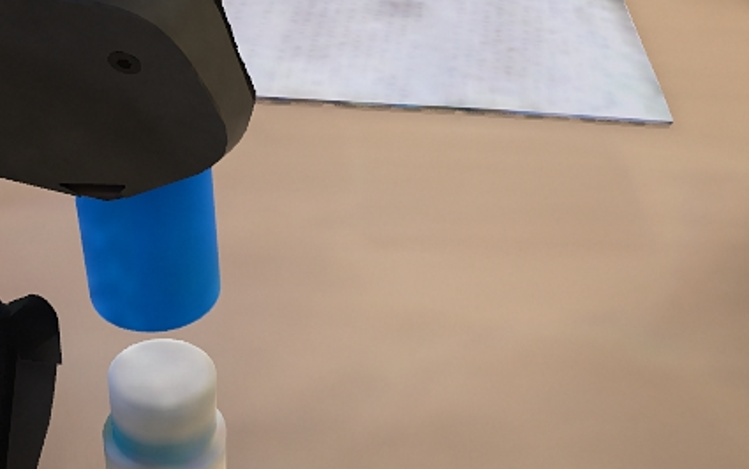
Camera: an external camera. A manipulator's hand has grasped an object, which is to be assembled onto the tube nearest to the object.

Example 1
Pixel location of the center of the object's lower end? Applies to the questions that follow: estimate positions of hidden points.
(155,290)
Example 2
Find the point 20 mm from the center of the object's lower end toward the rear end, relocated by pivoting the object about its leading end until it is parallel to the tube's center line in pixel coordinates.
(151,203)
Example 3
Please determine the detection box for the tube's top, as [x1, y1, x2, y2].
[107, 335, 216, 409]
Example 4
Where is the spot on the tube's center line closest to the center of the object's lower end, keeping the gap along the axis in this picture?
(158,291)
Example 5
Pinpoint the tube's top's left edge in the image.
(106,373)
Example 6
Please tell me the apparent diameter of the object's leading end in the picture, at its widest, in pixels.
131 px
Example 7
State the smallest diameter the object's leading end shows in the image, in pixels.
81 px
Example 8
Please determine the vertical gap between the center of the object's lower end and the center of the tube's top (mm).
20.9 mm
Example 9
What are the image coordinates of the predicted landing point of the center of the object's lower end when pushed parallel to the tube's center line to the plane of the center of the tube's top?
(159,370)
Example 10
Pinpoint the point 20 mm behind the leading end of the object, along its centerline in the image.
(145,203)
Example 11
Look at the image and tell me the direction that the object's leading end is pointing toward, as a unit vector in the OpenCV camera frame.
[-0.03, 0.72, 0.69]
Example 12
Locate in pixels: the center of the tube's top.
(162,371)
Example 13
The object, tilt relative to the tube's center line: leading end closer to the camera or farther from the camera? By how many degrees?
closer, 1°
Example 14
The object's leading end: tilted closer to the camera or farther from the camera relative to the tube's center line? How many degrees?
closer, 1°
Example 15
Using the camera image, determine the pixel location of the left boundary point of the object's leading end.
(90,295)
